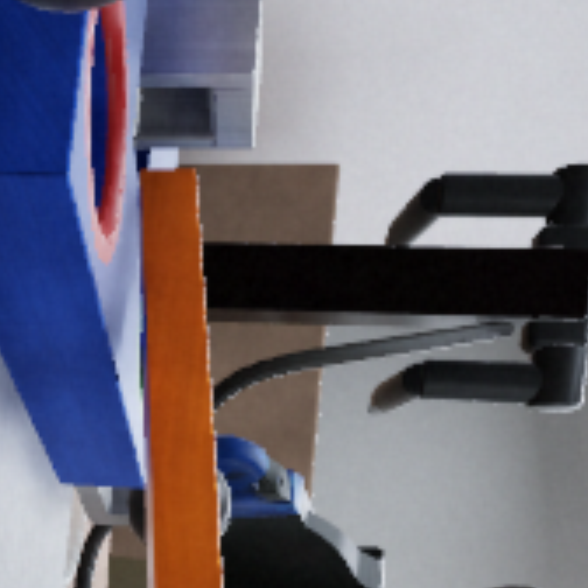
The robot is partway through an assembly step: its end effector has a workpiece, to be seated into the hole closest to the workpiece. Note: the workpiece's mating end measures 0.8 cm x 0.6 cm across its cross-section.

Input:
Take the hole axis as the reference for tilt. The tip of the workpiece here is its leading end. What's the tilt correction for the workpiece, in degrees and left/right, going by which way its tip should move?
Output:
6° right
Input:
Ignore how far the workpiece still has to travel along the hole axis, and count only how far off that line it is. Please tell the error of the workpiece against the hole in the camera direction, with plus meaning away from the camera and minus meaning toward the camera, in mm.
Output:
-2 mm
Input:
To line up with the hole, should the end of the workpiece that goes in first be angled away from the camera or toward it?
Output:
toward
